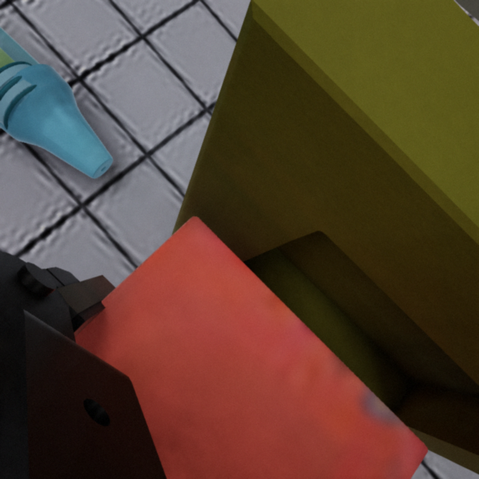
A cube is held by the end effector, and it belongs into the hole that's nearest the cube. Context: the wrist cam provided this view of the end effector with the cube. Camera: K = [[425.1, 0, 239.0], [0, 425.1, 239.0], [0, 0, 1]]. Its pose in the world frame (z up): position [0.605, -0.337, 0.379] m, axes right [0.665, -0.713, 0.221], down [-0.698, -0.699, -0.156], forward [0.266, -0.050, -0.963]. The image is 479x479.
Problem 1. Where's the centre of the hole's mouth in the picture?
(364, 353)
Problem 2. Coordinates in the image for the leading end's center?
(267, 329)
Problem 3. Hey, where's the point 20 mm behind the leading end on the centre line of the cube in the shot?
(218, 385)
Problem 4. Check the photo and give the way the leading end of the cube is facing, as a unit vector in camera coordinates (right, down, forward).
[0.67, -0.68, 0.29]
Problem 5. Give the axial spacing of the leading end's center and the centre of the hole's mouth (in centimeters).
1.05
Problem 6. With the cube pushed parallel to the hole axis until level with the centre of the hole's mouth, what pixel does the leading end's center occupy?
(291, 302)
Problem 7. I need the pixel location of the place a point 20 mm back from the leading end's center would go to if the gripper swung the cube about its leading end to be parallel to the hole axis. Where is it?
(219, 386)
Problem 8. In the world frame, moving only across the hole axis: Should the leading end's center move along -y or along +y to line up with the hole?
-y
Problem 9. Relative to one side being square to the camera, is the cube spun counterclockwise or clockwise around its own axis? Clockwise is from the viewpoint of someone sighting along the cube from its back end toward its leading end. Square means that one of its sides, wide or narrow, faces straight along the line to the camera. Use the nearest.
Clockwise
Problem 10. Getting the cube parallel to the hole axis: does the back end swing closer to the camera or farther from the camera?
Farther
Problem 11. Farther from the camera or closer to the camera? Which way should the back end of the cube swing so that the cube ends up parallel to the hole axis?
Farther
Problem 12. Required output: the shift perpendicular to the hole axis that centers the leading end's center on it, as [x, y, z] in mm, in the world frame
[0.0, -19.2, 14.8]
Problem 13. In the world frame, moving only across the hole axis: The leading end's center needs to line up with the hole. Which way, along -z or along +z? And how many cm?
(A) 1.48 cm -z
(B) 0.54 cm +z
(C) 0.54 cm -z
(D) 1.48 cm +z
D
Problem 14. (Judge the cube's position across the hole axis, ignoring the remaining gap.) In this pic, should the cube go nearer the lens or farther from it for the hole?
Nearer
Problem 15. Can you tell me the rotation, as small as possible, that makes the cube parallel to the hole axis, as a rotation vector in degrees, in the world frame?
[0, -2, 1]
